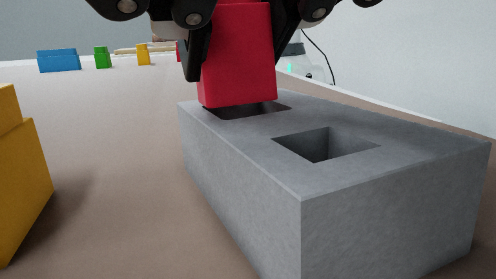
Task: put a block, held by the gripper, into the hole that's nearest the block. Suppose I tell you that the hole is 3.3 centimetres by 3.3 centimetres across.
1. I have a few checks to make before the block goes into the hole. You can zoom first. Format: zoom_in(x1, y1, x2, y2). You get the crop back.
zoom_in(140, 0, 310, 170)
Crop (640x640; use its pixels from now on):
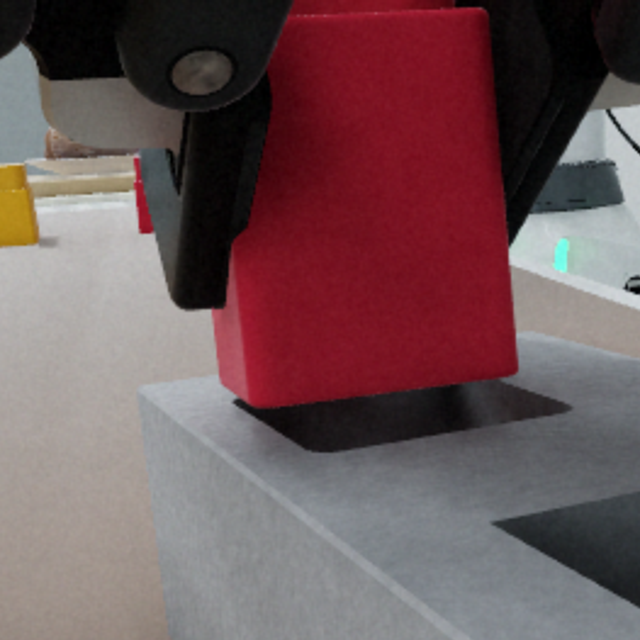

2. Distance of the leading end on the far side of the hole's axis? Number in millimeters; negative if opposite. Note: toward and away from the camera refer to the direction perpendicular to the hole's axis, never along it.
-1.0

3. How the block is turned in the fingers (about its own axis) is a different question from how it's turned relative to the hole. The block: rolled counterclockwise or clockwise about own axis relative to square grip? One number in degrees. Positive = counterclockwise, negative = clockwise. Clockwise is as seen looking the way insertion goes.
-4

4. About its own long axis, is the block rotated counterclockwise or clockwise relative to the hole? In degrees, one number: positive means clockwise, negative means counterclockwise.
+8

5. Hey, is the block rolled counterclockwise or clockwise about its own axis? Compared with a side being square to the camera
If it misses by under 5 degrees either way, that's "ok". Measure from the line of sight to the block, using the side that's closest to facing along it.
counterclockwise

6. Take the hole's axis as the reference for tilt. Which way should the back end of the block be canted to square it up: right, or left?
It should be canted right.

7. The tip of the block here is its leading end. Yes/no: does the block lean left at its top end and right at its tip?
yes

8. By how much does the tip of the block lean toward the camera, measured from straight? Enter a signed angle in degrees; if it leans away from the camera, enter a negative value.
5°

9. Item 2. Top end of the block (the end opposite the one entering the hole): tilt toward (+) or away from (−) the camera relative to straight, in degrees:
-5°

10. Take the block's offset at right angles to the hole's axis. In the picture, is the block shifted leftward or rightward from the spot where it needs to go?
It's shifted leftward.

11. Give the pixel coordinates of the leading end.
(360, 380)

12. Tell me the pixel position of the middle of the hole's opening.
(395, 404)

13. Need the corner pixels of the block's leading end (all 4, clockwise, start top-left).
(217, 384), (443, 357), (527, 375), (253, 410)

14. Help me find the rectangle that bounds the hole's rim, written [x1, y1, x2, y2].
[225, 365, 584, 455]

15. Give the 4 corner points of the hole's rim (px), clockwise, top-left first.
(225, 399), (454, 365), (584, 409), (315, 455)

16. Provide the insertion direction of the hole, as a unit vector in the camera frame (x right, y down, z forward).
[0.06, 0.94, 0.32]

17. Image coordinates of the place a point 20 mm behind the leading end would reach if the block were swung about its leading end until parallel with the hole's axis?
(348, 208)

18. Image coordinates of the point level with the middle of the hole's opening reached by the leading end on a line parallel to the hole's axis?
(362, 408)

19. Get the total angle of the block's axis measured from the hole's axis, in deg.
6
